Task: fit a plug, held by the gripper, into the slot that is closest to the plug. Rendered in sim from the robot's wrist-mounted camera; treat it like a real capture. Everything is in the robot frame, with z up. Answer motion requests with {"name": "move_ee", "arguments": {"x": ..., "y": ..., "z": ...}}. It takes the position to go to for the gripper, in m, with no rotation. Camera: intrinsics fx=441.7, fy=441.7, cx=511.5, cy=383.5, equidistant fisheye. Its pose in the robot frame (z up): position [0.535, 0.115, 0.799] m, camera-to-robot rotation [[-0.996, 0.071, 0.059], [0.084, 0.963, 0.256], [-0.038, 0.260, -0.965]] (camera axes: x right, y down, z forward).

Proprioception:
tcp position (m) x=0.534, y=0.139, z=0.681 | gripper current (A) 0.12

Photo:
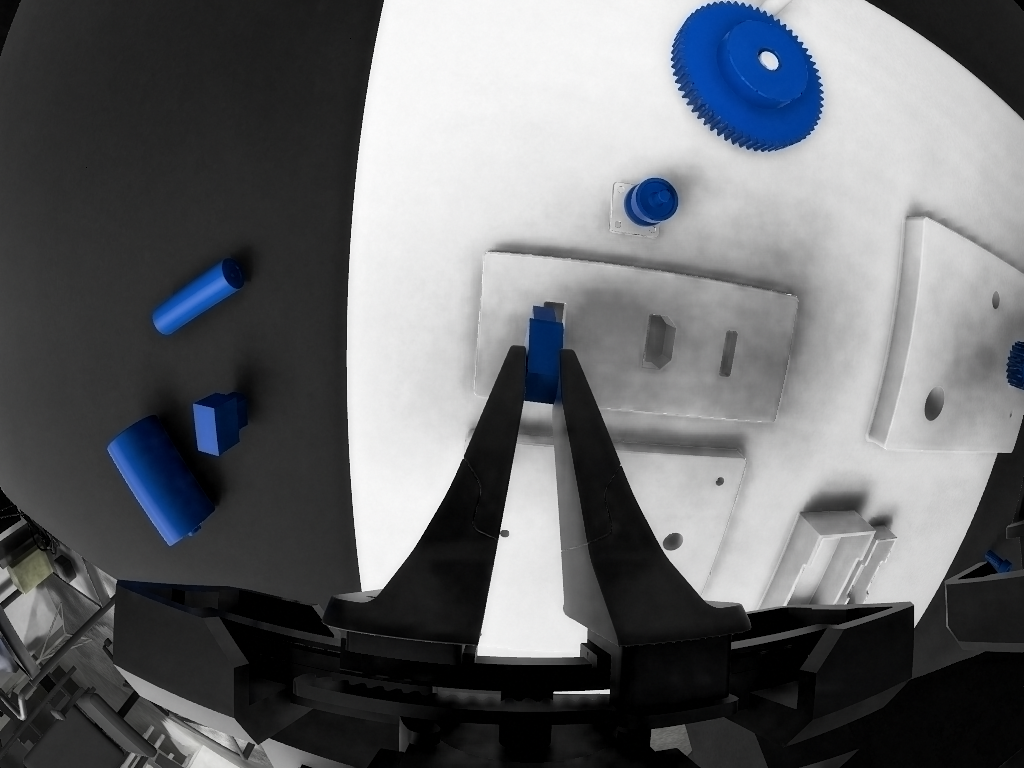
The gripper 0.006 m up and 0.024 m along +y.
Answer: {"name": "move_ee", "arguments": {"x": 0.534, "y": 0.163, "z": 0.687}}
